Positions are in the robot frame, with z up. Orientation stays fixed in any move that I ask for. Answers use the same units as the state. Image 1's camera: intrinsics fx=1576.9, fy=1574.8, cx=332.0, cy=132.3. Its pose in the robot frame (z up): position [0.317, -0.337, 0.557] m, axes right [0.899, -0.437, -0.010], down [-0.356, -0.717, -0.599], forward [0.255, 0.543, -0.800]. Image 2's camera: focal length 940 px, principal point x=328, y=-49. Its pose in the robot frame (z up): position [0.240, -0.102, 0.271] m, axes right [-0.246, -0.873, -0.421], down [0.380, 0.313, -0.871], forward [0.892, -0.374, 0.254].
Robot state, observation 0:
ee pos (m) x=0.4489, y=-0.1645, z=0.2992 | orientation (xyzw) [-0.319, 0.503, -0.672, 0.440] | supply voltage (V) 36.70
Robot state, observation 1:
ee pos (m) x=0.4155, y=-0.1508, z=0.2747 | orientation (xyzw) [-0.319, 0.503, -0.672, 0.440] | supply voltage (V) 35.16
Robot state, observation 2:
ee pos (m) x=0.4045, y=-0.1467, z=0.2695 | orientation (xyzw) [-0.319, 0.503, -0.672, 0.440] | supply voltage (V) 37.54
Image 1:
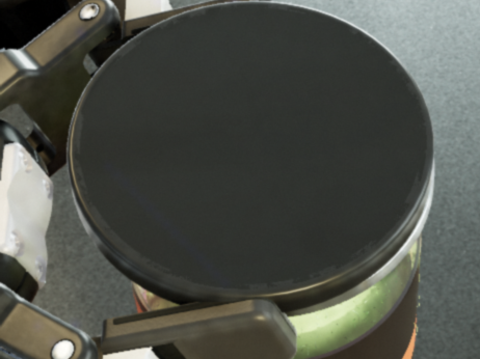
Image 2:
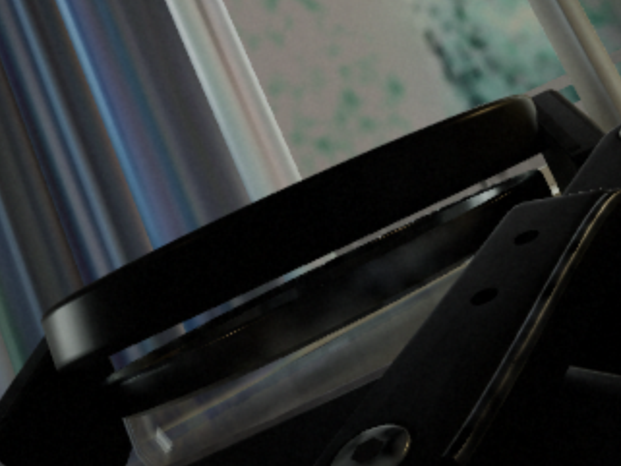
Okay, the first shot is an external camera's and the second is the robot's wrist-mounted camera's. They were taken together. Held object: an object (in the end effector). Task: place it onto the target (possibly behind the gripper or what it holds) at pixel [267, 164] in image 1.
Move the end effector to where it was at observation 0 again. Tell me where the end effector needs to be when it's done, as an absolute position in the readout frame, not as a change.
x=0.4489, y=-0.1645, z=0.2992
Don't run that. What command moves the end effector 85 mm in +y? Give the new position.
x=0.4045, y=-0.0617, z=0.2695
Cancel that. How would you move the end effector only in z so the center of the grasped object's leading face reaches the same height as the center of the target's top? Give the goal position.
x=0.4045, y=-0.1467, z=0.2670
